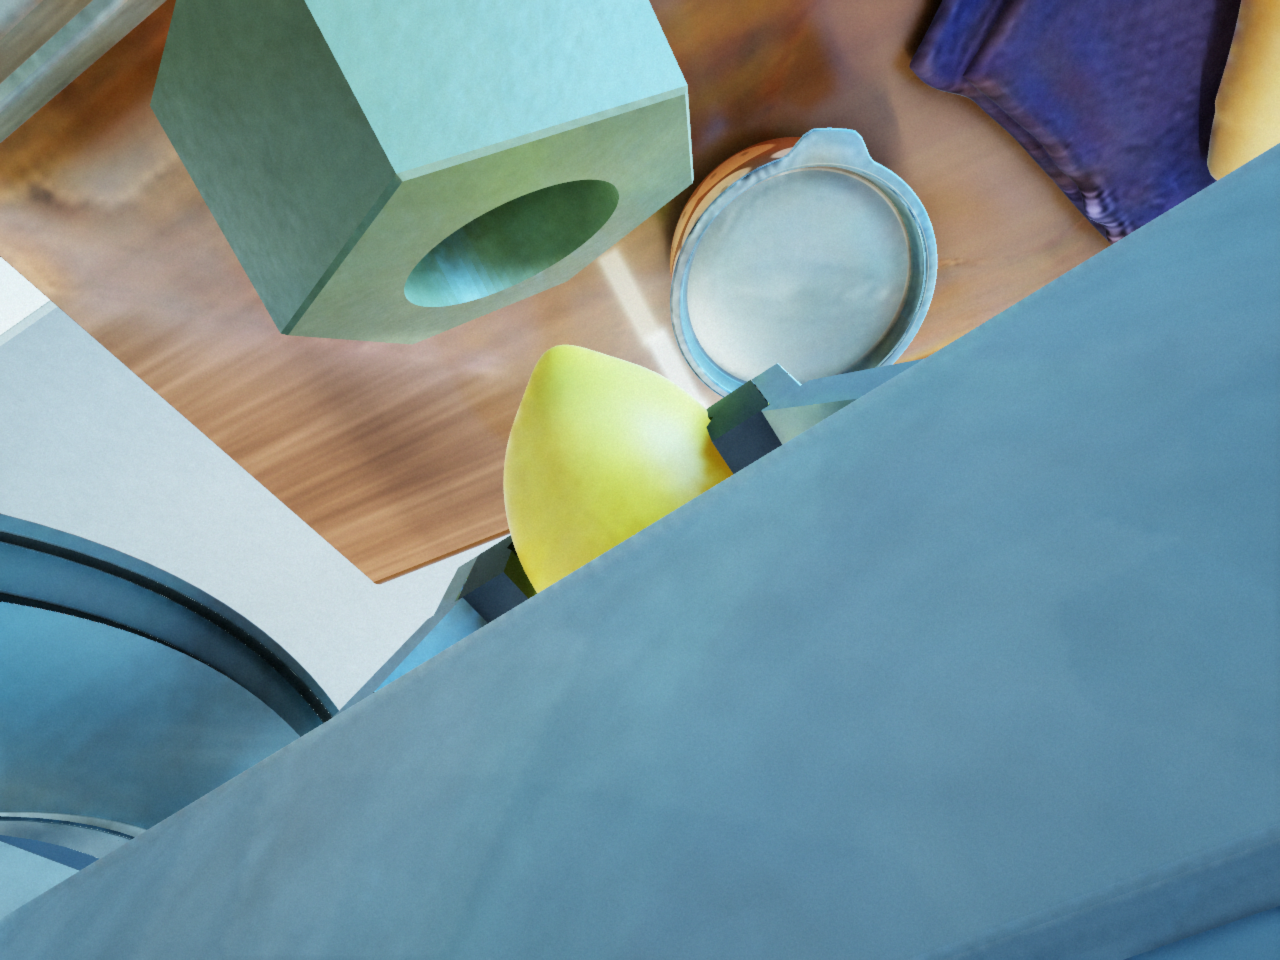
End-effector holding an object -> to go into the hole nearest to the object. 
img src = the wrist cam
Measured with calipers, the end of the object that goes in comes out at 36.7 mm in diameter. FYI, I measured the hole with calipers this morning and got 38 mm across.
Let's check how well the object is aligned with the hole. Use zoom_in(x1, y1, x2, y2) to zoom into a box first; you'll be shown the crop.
zoom_in(300, 0, 870, 570)
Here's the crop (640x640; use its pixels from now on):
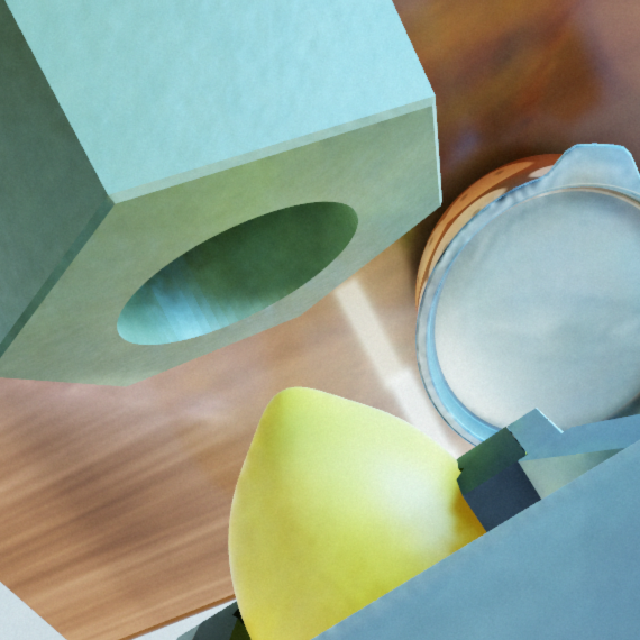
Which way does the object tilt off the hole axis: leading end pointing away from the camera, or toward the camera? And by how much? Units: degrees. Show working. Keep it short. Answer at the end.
Leading end at [283, 390]
30 mm back along its center line: [371, 570]
If it were straight, that would be at [374, 568]
The difference has a component of 1.1 px toward the camera
At about 1.02 px/mm, that's 1.1 / 1.02 = 1.1 mm
Its back end leans asin(1.1 / 30) = 2° that way, so its leading end points away from the camera
Answer: away, 2°
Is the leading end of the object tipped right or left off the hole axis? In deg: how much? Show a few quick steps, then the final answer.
Leading end at [283, 390]
30 mm back along its center line: [371, 570]
If it were straight, that would be at [374, 568]
The difference has a component of 3.2 px left
At about 6.53 px/mm, that's 3.2 / 6.53 = 0.5 mm
Its back end leans asin(0.5 / 30) = 1° that way, so its leading end points right
Answer: right, 1°
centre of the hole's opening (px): [241, 280]
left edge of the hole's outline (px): [124, 339]
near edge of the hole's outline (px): [219, 233]
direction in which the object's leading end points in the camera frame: [-0.44, -0.89, -0.08]
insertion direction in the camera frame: [-0.45, -0.88, -0.12]
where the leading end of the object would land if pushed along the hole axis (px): [229, 286]
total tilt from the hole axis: 2°
